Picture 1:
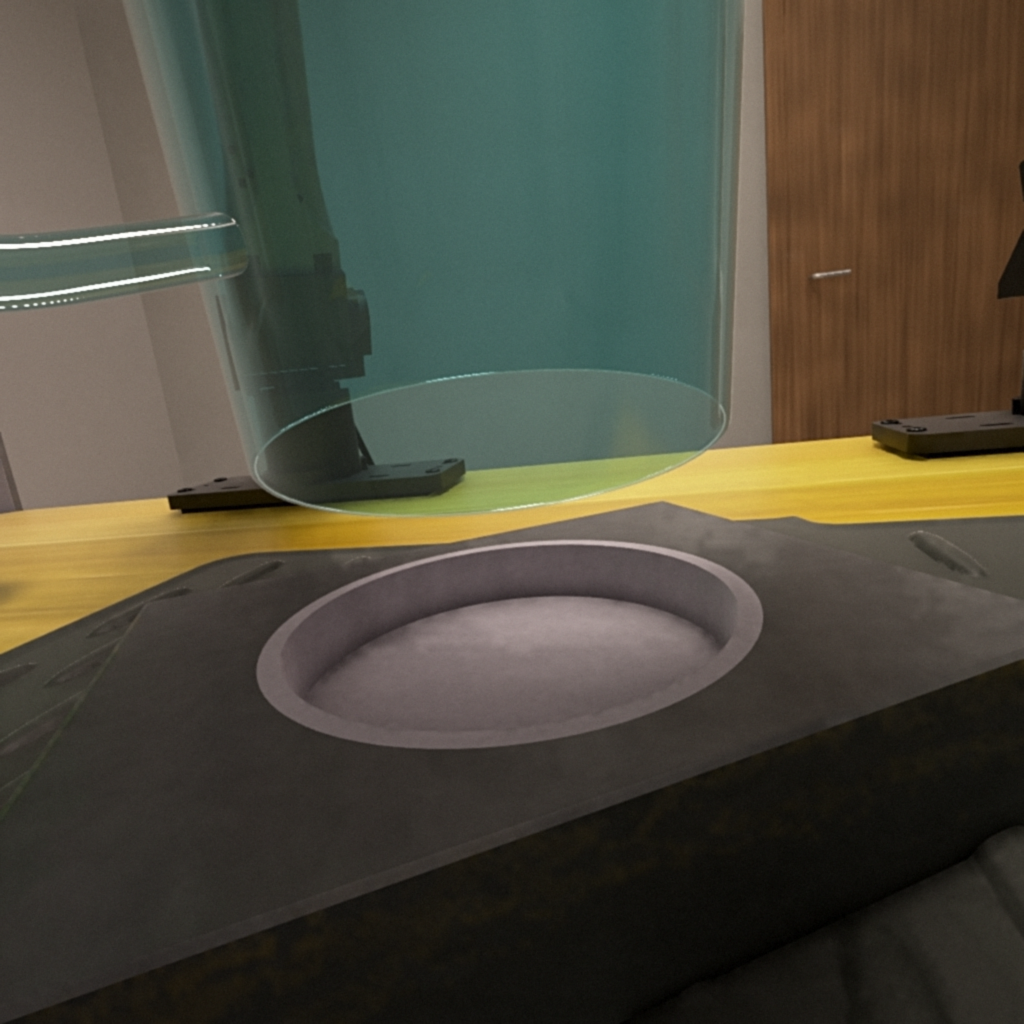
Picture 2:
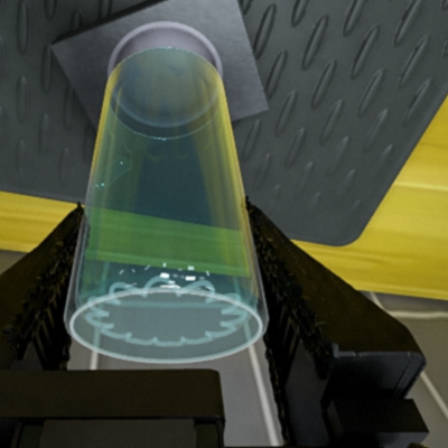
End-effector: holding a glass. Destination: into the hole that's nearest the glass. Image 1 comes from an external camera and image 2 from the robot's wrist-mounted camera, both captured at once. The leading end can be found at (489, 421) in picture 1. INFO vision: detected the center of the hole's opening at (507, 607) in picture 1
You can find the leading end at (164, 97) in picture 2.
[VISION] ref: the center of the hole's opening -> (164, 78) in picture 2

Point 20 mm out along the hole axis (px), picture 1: (494, 497)
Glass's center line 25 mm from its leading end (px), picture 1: (471, 260)
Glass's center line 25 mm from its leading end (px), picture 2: (164, 123)
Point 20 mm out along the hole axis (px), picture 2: (164, 90)
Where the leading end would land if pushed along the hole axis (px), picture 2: (165, 77)
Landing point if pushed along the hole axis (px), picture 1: (511, 605)

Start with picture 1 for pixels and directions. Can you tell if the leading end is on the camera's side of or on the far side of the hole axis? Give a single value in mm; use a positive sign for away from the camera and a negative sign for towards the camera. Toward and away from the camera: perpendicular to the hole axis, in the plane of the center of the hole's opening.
1

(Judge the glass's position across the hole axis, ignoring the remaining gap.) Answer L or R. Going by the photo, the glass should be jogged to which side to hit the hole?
L

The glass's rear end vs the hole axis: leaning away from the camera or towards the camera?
Towards

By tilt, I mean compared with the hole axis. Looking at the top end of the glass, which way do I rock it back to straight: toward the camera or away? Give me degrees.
Away from the camera, 11.7°
